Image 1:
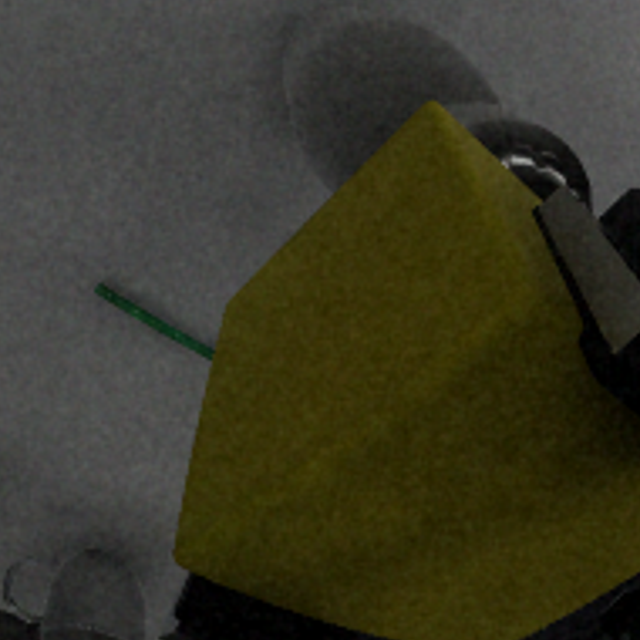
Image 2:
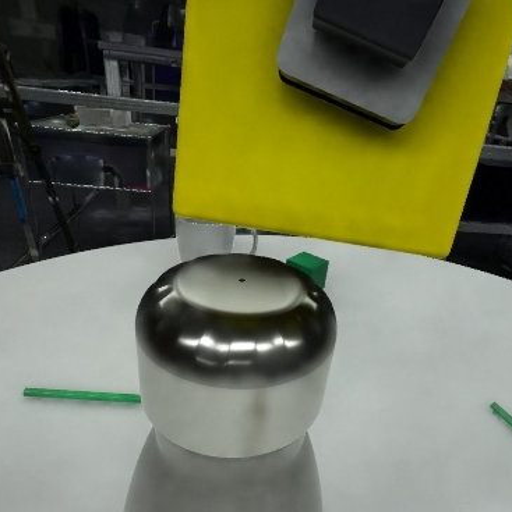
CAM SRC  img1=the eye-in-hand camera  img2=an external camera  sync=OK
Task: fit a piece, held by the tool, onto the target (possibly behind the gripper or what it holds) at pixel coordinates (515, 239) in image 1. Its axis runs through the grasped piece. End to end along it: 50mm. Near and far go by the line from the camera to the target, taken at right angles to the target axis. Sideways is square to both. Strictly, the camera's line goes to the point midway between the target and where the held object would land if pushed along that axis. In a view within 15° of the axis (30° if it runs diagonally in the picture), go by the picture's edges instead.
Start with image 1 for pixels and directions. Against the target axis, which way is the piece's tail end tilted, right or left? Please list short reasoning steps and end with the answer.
Leading end at (429, 294)
50 mm back along its center line: (499, 550)
If it were straight, that would be at (566, 513)
The difference has a component of 76.2 px left
At about 9.45 px/mm, that's 76.2 / 9.45 = 8.1 mm
Its tail end leans asin(8.1 / 50) = 9° that way, so its leading end points right
So: left
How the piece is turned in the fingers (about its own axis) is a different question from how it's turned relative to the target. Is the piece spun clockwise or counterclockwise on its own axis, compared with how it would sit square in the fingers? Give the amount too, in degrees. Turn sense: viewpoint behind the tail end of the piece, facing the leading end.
counterclockwise, 2 degrees
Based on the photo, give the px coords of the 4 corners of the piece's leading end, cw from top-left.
(430, 93), (619, 273), (429, 432), (223, 303)
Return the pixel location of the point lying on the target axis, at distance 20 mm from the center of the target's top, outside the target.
(564, 286)
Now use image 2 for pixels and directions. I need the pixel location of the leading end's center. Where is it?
(306, 217)
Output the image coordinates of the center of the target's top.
(242, 280)
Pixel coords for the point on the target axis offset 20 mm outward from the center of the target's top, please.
(249, 185)
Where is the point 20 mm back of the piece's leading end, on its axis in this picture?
(322, 126)
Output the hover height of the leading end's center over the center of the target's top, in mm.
10.1 mm
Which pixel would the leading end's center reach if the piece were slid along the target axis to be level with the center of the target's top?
(300, 256)
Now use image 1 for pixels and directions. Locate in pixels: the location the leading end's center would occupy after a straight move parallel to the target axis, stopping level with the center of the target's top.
(413, 268)
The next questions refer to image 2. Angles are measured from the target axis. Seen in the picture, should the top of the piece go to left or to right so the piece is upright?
left
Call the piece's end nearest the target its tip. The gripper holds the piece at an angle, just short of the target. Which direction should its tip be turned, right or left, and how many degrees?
Right, 2 degrees
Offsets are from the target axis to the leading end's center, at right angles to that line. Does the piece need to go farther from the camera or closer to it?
Closer to the camera, by 16.0 mm.
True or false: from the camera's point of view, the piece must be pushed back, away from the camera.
False
